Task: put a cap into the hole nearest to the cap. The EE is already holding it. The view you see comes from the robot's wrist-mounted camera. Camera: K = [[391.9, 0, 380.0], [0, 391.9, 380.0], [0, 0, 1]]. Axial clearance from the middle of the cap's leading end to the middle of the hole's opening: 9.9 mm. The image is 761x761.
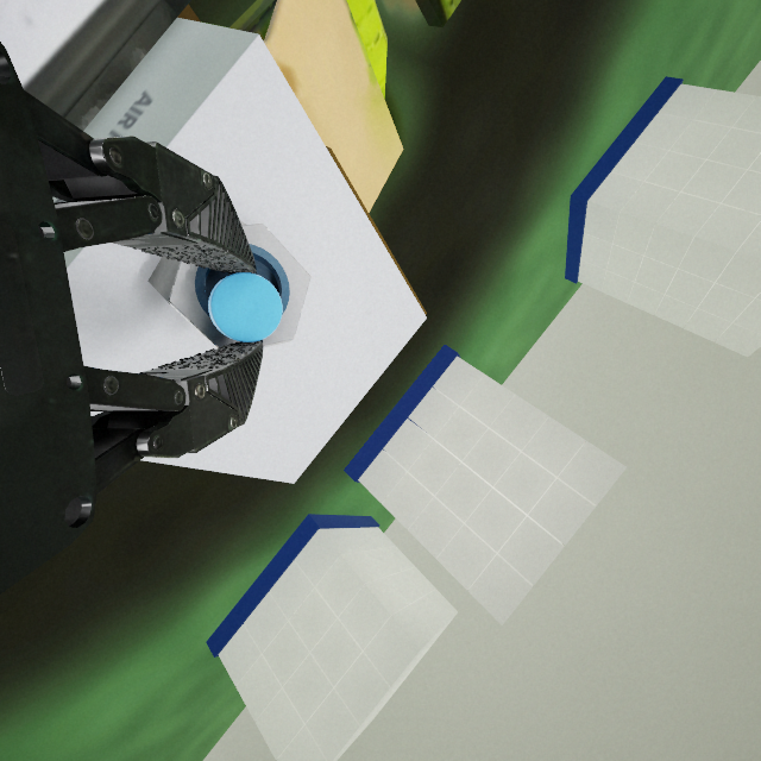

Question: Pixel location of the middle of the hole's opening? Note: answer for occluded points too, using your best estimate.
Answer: (244, 287)
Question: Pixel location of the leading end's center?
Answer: (244, 308)
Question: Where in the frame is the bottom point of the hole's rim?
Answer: (244, 324)
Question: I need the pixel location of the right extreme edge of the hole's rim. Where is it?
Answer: (281, 290)
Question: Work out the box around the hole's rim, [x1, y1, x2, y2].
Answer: [204, 250, 281, 324]
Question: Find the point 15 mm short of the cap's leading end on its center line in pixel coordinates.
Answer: (247, 307)
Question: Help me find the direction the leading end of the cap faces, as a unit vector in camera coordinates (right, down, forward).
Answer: [-0.42, -0.16, 0.90]
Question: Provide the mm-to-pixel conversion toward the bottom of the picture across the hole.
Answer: 1.9
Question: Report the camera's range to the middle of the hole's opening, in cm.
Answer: 22.4 cm
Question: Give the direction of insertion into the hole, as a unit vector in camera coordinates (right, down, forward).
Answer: [-0.37, 0.00, 0.93]
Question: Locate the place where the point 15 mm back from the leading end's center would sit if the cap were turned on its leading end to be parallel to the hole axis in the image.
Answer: (246, 302)
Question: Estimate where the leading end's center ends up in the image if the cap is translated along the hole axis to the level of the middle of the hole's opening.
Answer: (243, 311)
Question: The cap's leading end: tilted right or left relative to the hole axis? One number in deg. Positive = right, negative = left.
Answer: -3
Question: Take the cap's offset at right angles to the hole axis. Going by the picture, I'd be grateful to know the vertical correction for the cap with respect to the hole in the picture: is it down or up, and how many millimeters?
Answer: Up, 12.5 mm
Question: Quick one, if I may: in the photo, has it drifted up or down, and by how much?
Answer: Down, 12.5 mm
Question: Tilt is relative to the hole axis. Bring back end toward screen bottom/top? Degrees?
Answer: Toward screen top, 9°
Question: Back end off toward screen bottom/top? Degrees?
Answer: Toward screen bottom, 9°
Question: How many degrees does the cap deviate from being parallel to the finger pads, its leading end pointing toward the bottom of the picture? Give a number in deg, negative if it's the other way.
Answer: 0
